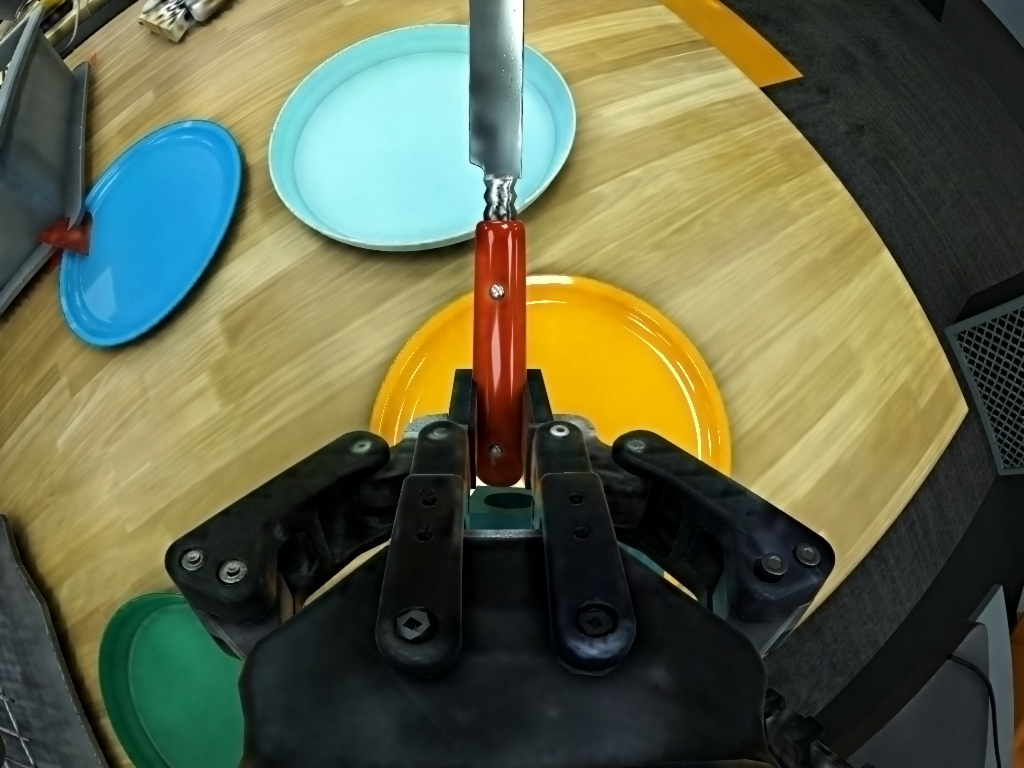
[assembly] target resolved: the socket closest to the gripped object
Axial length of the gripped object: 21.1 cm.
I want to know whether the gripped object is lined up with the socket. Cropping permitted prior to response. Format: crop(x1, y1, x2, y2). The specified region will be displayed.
crop(380, 320, 630, 570)
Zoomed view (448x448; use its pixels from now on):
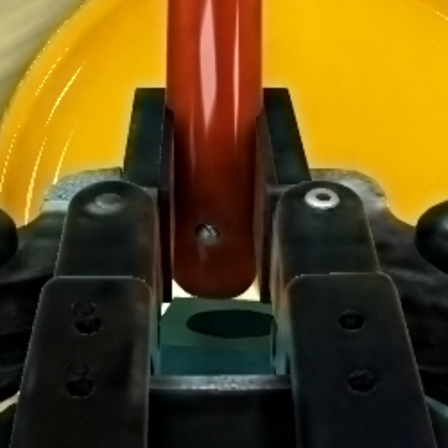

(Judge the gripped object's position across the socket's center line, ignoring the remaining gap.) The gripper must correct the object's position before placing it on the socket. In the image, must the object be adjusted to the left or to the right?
To the right

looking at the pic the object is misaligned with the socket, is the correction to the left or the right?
to the right

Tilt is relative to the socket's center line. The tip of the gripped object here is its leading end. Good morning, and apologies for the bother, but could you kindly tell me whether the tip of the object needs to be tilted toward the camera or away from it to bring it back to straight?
Toward

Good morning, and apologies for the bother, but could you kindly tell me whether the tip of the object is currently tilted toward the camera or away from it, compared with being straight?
Away

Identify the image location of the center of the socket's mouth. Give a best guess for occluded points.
(234, 323)

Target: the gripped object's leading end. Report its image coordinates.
(214, 294)

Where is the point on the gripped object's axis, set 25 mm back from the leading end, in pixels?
(213, 177)

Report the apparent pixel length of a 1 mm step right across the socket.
5.1

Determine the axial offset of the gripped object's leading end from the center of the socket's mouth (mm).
6.0

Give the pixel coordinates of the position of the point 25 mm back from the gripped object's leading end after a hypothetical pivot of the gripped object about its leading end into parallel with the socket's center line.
(212, 167)

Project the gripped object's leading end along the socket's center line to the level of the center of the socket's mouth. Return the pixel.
(214, 323)

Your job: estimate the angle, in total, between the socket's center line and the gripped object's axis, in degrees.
13
